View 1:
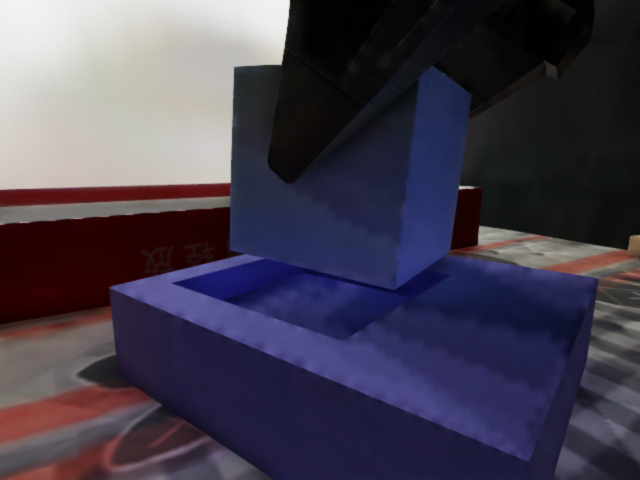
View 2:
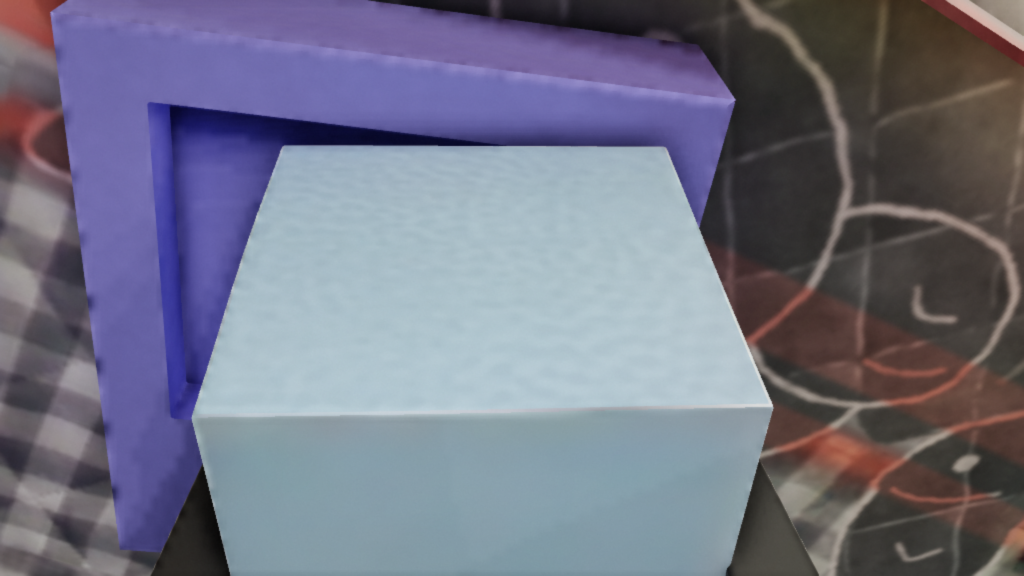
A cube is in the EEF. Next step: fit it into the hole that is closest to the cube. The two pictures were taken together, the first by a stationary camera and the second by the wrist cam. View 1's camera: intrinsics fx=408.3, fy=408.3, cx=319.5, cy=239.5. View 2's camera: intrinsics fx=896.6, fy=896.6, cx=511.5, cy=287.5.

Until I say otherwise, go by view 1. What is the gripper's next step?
Tilt the cube's rear end 4 deg left, pivoting on its leading end. Turn it 7 deg clockwise, as seen from its rear end. Shift the cube 10.2 mm left and 21.0 mm to the near side. Then guide it straight in.

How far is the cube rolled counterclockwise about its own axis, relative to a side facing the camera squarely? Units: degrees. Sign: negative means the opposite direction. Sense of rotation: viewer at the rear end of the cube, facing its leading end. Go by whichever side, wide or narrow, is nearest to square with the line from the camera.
-27
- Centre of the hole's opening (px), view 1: (316, 279)
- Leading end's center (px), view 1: (346, 251)
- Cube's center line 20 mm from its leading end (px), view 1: (351, 197)
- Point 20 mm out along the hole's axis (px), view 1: (316, 216)
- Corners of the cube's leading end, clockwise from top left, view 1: (228, 250), (319, 229), (450, 252), (394, 291)
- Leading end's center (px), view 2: (475, 302)
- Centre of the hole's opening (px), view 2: (343, 295)
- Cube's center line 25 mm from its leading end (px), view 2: (478, 401)
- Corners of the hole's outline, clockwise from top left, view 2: (146, 101), (549, 149), (497, 446), (170, 418)
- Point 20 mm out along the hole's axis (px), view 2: (327, 363)
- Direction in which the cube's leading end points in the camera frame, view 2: [-0.05, -0.58, 0.81]
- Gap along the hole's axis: 4.1 mm
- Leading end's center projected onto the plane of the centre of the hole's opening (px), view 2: (475, 289)
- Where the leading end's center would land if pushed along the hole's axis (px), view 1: (346, 262)
